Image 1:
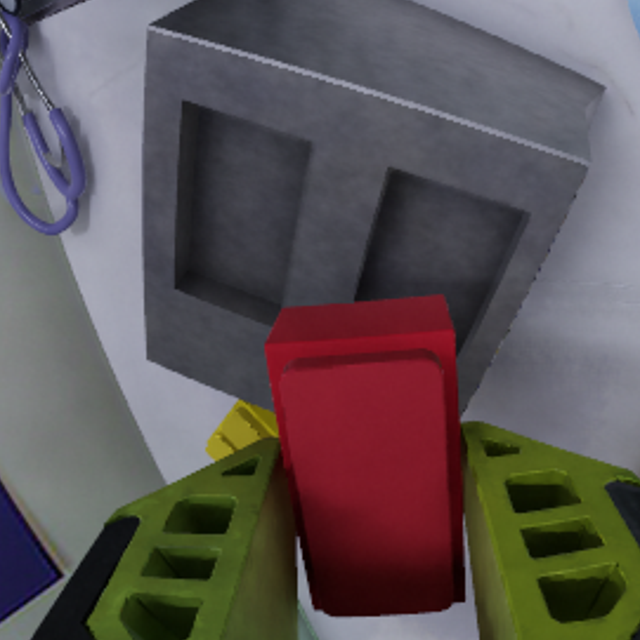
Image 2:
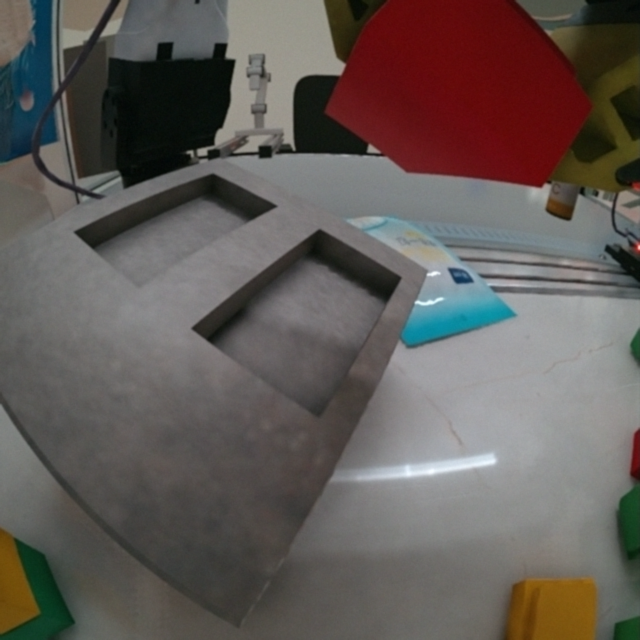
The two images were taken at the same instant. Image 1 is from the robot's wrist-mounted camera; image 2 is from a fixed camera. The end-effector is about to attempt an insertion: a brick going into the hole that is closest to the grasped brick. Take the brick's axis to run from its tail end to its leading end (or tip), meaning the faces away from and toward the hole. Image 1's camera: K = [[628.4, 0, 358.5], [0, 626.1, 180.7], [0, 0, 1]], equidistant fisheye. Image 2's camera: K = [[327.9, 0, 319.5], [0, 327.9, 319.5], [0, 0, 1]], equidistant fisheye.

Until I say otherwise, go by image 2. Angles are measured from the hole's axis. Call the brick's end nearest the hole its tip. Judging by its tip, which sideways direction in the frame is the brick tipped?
Left
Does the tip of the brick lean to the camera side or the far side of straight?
It leans to the camera side, by 24°.
